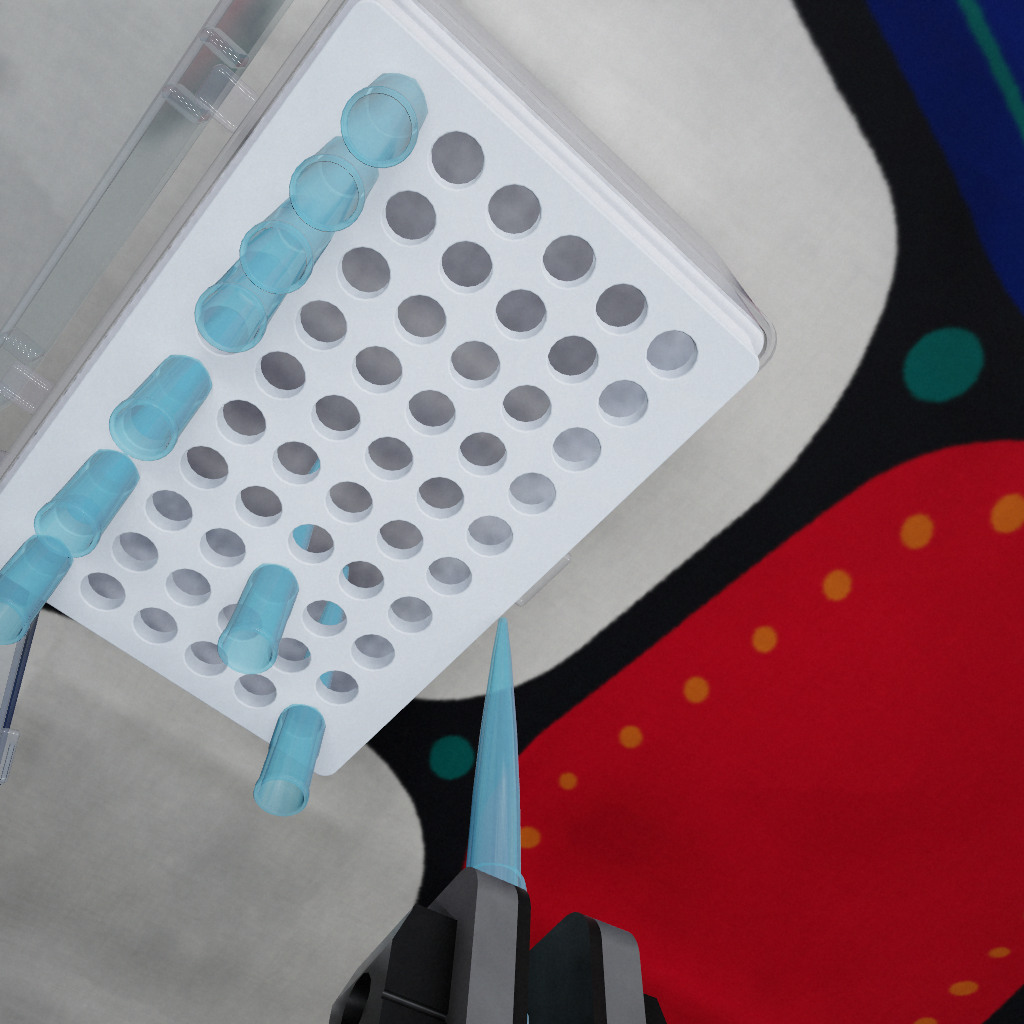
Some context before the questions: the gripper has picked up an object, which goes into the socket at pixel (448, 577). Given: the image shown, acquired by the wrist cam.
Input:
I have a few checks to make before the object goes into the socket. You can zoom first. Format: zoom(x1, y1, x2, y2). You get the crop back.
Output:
zoom(350, 530, 630, 810)
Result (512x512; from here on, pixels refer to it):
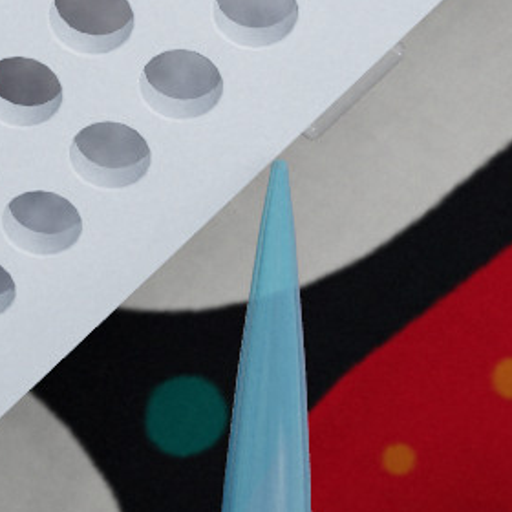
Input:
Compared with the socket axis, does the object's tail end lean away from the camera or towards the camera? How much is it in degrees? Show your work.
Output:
If it were straight, the object would be seen about 34° from end-on
It's seen about 40° from end-on
Its tail end leans 40 - 34 = 6° away from the camera, so its leading end points towards the camera
Answer: 6° away
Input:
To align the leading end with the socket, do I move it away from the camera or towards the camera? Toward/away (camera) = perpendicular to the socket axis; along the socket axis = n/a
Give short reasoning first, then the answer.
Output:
Leading end at (279, 165), socket at (180, 86)
Gap along the axis ≈ 3.5 mm
Pushed straight in, it lands at (280, 144)
Its miss has a component of 50.2 px away from the camera
Scale that way ≈ 9.05 px/mm
Offset = 50.2 / 9.05 = 5.5 mm
Answer: towards
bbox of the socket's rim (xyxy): [140, 51, 221, 120]
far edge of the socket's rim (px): (178, 120)
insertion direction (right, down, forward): [0.02, -0.47, 0.88]
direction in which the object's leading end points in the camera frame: [0.02, -0.55, 0.83]
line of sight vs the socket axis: 32°
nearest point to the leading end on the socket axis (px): (177, 106)
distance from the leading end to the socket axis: 11.2 mm
